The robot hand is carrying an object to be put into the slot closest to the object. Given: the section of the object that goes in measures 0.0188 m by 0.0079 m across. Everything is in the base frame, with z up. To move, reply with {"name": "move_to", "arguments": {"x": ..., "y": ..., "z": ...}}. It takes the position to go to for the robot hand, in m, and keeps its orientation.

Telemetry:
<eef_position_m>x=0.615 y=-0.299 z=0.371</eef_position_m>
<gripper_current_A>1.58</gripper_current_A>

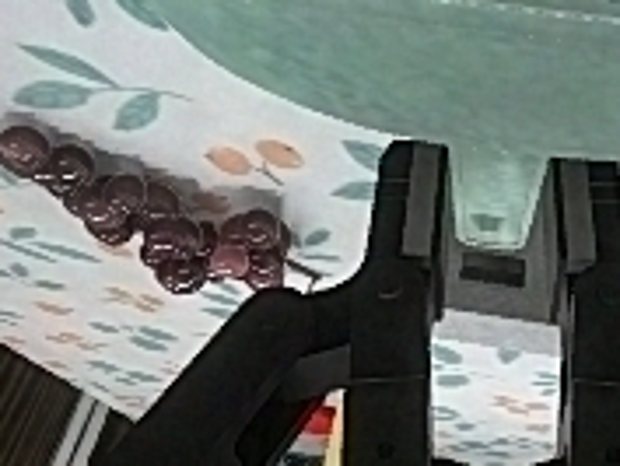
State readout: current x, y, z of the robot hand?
x=0.615 y=-0.299 z=0.371
